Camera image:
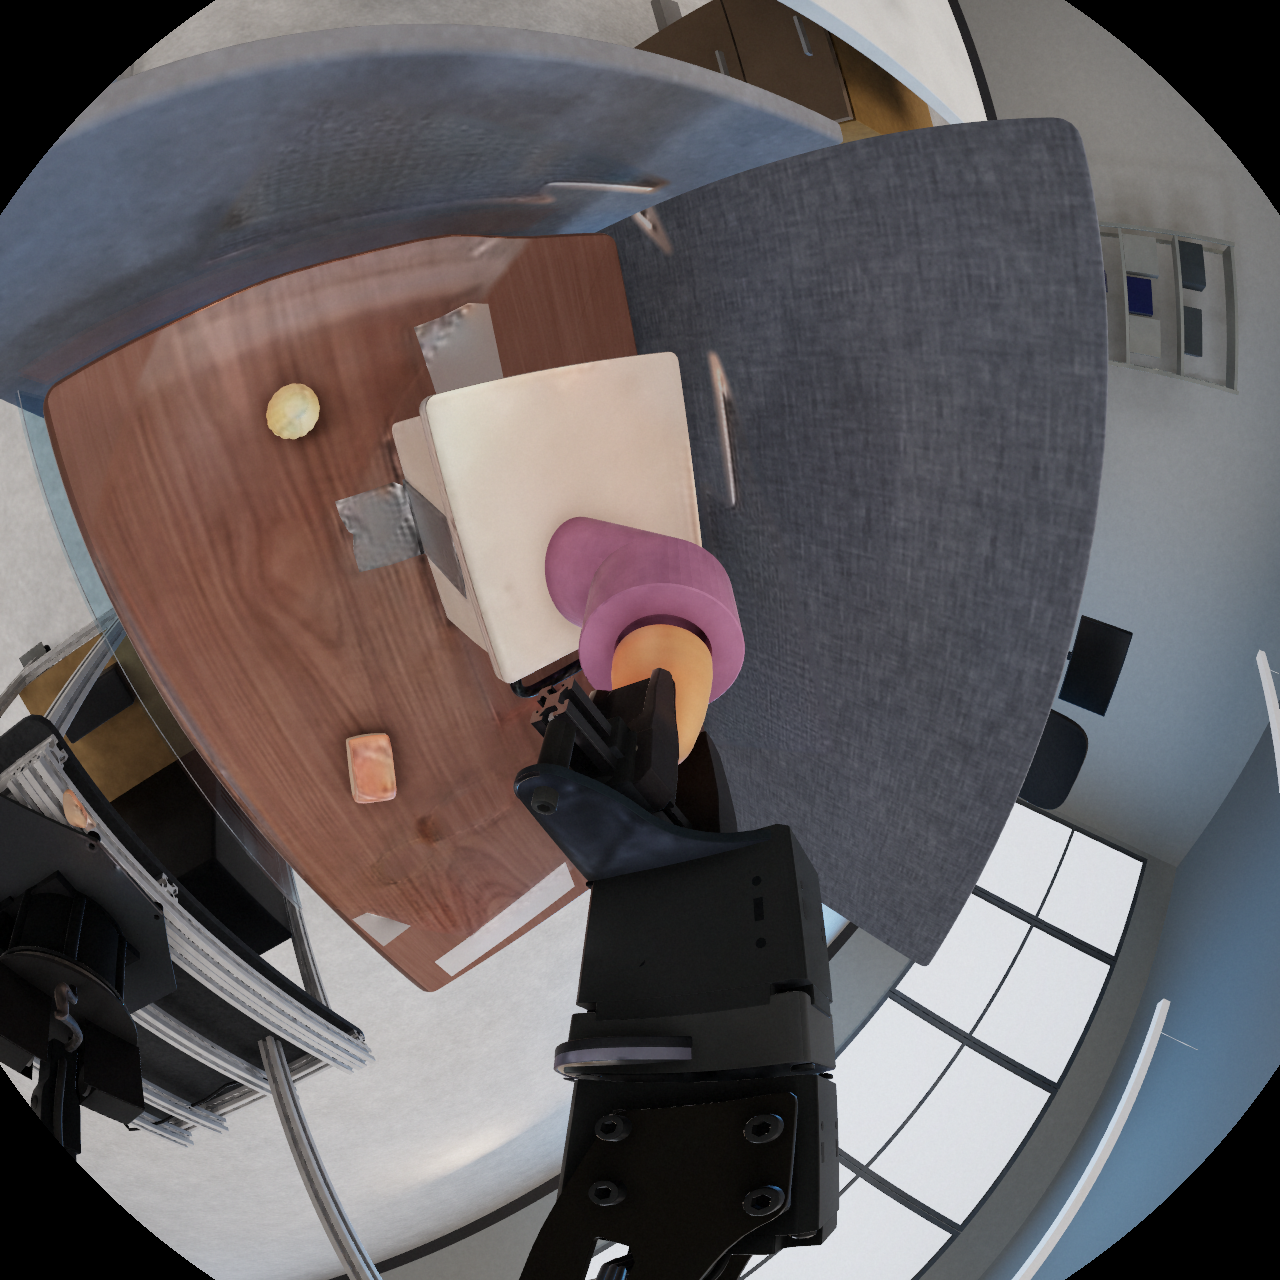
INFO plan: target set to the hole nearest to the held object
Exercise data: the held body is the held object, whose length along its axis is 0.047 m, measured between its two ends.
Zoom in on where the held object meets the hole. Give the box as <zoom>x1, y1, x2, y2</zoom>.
<zoom>590, 560, 760, 730</zoom>
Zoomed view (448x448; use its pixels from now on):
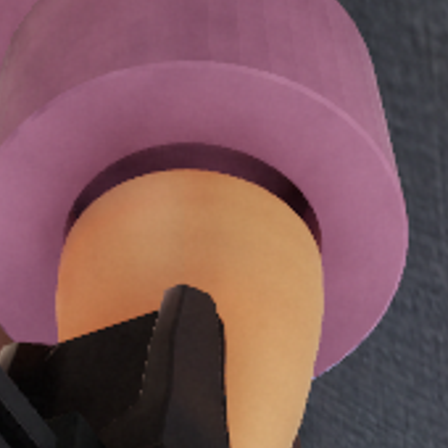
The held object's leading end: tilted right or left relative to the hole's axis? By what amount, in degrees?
right, 1°
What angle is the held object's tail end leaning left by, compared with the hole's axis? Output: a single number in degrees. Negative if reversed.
1
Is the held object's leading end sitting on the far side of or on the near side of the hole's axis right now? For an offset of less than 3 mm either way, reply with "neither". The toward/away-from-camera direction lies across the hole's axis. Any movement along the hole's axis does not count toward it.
neither
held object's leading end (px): (187, 276)
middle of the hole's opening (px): (188, 254)
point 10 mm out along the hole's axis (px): (189, 299)
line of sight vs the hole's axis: 38°
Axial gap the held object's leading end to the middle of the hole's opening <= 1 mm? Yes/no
no
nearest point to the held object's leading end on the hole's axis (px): (189, 289)
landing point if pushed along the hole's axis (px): (187, 241)
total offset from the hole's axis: 2 mm
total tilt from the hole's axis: 1°
